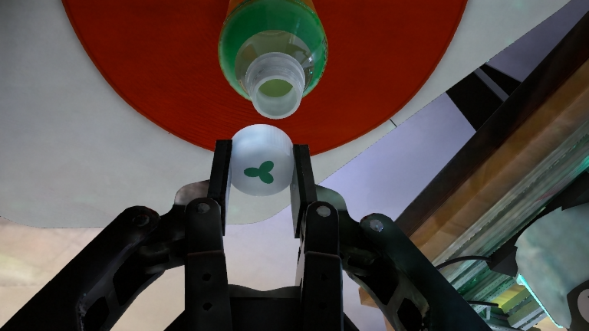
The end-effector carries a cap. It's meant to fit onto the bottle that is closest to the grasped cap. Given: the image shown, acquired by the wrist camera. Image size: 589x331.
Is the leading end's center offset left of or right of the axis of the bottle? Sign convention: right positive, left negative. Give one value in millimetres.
-8
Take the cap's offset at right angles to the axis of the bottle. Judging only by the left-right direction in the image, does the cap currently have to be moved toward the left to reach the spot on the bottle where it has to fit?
No
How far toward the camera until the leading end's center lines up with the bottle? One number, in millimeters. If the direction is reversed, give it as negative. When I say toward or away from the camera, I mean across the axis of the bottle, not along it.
12
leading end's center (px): (261, 150)
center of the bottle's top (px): (276, 98)
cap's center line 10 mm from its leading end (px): (261, 163)
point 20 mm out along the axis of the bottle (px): (278, 118)
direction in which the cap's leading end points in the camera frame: [-0.07, -0.61, 0.79]
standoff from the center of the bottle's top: 29 mm
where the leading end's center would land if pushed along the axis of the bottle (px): (261, 118)
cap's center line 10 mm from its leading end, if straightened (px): (261, 163)
